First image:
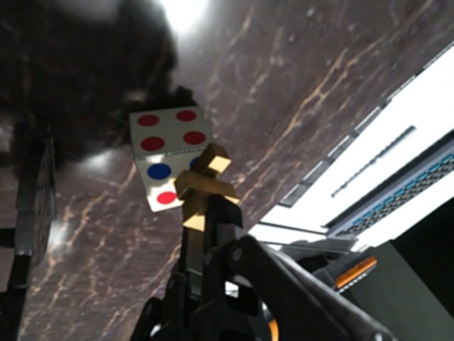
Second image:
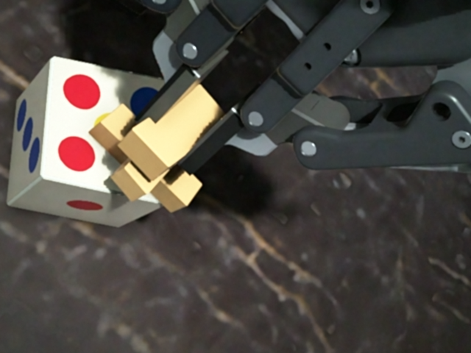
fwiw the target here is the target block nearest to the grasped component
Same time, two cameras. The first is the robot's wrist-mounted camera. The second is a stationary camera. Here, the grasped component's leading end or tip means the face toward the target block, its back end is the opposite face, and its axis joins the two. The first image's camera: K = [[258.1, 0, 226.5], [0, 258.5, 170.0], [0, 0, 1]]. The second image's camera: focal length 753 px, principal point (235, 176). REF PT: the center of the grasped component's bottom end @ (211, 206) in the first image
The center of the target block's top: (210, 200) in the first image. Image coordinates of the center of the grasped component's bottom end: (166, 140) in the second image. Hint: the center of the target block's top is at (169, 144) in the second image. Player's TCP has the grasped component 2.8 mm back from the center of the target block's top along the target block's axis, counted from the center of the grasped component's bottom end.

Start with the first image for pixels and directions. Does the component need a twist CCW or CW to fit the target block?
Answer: It needs a 10° twist CCW.

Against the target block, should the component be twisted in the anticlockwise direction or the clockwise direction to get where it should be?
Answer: anticlockwise

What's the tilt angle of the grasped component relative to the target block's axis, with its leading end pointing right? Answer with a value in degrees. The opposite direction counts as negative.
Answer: 7

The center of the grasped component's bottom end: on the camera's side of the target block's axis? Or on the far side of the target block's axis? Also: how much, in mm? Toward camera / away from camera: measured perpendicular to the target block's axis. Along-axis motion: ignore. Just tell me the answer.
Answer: Far side, 2.5 mm

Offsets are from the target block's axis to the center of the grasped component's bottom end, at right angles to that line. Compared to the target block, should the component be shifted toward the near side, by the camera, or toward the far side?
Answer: Toward the near side, 2.5 mm.
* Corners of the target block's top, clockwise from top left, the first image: (188, 186), (240, 200), (228, 212), (176, 200)
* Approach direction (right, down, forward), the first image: [-0.31, -0.68, 0.66]
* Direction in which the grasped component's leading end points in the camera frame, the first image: [-0.18, -0.71, 0.68]
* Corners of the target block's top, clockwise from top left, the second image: (189, 97), (212, 122), (148, 194), (122, 168)
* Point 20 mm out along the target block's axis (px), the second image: (193, 129)
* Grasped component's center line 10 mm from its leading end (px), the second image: (178, 129)
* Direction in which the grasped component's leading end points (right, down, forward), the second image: [-0.49, 0.35, 0.80]
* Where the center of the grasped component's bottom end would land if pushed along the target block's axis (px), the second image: (163, 142)
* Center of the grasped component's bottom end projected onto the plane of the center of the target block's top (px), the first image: (209, 202)

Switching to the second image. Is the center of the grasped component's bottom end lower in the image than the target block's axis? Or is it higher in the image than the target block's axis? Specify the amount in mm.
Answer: Higher, 0.4 mm
